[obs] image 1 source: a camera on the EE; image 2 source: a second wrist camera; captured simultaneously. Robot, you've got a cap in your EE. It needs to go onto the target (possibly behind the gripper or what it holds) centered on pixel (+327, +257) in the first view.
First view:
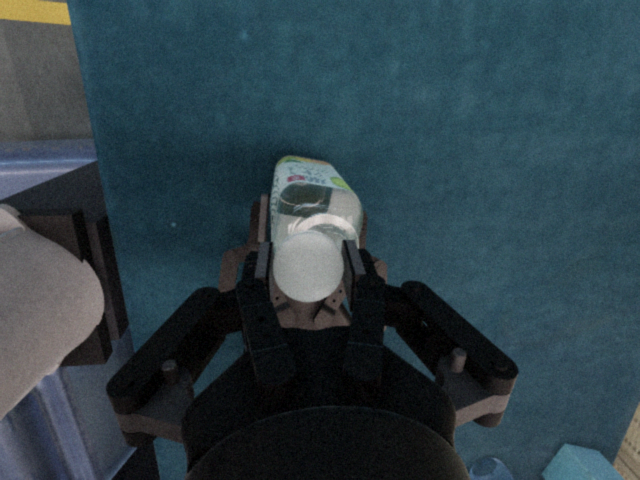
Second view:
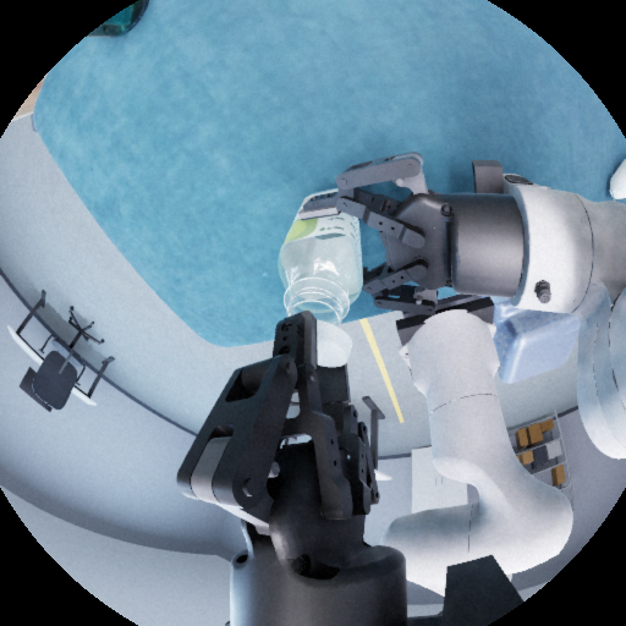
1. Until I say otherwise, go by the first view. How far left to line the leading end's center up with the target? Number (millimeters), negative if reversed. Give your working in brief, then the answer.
Leading end at (307, 264), target at (327, 257)
Gap along the axis ≈ 5.7 mm
Pushed straight on, it lands at (306, 259)
Its miss has a component of 20.2 px left
Scale that way ≈ 1.72 px/mm
Offset = 20.2 / 1.72 = 11.7 mm
So: -11.7
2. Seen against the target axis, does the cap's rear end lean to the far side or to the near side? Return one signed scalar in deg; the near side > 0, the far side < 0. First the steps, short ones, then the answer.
Leading end at (307, 264)
10 mm back along its center line: (308, 267)
If it were straight, that would be at (309, 271)
The difference has a component of 4.3 px to the near side
At about 1.65 px/mm, that's 4.3 / 1.65 = 2.6 mm
Its rear end leans asin(2.6 / 10) = 15° that way, so its leading end points to the far side
So: 15
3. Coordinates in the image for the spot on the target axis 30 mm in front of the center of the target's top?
(335, 281)
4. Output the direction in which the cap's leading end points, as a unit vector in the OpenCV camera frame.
[-0.07, -0.12, 0.99]
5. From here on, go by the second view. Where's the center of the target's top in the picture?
(313, 319)
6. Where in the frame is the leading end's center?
(322, 337)
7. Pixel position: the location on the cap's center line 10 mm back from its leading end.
(317, 350)
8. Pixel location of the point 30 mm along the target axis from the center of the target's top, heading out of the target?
(307, 359)
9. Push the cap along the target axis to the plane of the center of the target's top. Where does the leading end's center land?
(323, 330)
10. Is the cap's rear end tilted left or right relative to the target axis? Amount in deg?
left, 11°
